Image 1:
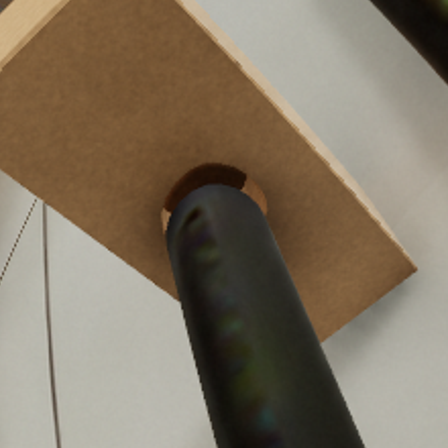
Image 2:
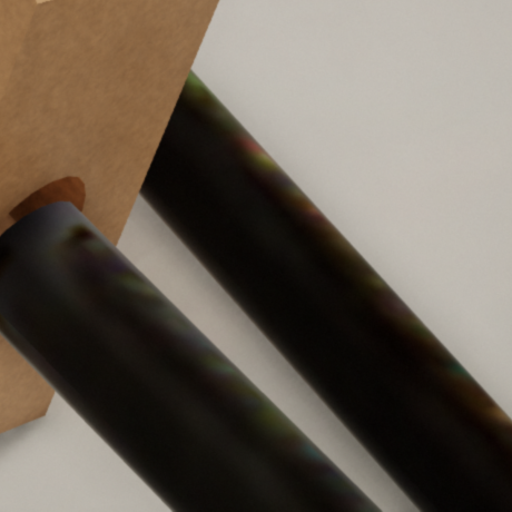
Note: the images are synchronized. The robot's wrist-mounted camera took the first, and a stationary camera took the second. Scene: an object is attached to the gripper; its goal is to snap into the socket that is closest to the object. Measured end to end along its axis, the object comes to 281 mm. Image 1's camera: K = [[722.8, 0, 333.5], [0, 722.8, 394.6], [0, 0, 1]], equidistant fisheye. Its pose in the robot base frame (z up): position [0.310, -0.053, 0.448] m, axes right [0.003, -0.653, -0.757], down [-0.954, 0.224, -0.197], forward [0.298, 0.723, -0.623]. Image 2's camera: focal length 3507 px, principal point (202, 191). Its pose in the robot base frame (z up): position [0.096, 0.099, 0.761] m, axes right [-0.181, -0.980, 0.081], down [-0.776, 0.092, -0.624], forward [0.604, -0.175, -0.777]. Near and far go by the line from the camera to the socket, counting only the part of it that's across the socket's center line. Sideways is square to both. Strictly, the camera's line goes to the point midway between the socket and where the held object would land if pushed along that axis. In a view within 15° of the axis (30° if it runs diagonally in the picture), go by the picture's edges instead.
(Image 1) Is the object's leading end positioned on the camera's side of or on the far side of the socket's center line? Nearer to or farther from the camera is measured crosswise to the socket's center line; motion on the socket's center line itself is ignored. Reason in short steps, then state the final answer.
Image 1: leading end at (214, 229), socket at (212, 212)
Image 2: leading end at (22, 254), socket at (31, 233)
Let g be the gap along the axis, d the offset away from image 1's camera, and s the offset to the right in image 1
s ≈ -0.8 mm
In image 1 it looks 2.9 mm out along the axis: 0.56 g + 0.83 d = 2.9
In image 2 it looks 1.1 mm out along the axis: 0.89 g + 0.16 d + 0.43 s = 1.1
Solving: g = 1.1 mm, d = 2.7 mm
So: Far side
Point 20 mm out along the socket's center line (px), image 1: (239, 281)
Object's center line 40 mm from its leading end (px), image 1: (270, 396)
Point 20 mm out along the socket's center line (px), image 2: (129, 330)
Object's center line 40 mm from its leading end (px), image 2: (218, 451)
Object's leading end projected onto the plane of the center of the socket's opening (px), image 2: (17, 249)
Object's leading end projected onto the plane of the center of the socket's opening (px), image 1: (212, 225)

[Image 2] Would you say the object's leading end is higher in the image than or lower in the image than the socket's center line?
Lower

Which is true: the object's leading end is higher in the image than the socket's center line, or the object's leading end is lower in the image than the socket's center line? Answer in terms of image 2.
Lower
